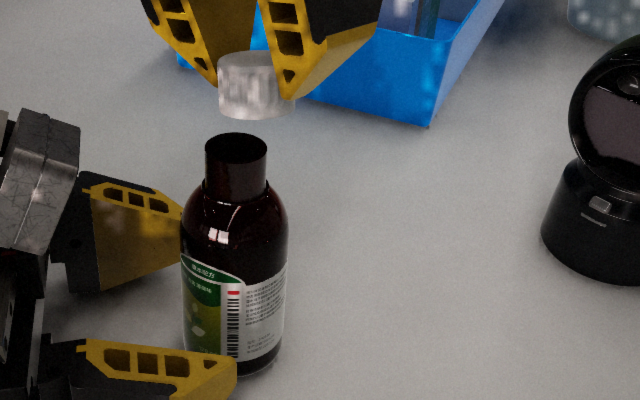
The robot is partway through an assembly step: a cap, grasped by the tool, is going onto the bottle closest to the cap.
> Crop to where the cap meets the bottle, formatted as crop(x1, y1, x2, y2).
crop(180, 10, 350, 180)
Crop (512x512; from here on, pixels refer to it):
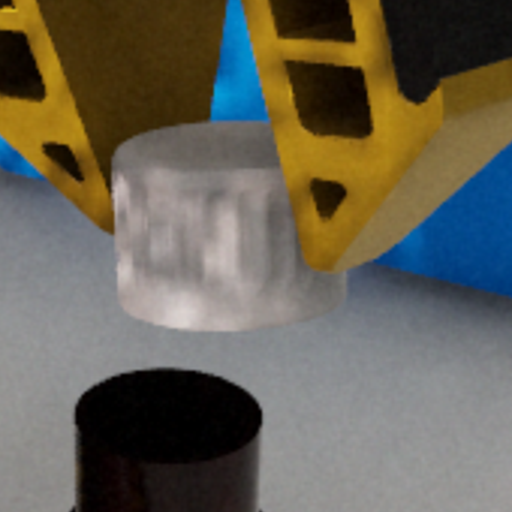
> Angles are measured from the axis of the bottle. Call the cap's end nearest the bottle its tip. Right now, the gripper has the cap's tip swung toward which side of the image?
Right
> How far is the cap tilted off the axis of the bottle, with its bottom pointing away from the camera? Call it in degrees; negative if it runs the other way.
-10
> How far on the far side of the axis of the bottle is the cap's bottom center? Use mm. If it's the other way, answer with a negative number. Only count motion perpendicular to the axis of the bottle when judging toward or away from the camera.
-3.0
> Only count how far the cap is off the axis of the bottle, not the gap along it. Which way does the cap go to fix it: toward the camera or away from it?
Away from the camera, 3.0 mm.
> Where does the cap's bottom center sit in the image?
(233, 295)
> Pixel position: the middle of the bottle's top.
(168, 414)
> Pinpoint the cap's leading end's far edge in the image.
(234, 263)
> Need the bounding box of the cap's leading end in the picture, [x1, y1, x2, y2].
[118, 263, 347, 331]
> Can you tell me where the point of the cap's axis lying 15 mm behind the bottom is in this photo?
(228, 183)
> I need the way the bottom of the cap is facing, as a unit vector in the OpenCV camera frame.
[0.01, 0.91, 0.41]
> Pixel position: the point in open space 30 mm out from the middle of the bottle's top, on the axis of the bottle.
(171, 213)
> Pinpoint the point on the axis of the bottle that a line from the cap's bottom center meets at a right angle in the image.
(170, 282)
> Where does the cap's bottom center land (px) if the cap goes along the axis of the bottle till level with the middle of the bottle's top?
(229, 427)
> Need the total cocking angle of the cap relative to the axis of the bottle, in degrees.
11
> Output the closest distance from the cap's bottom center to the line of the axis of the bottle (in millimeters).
8.7
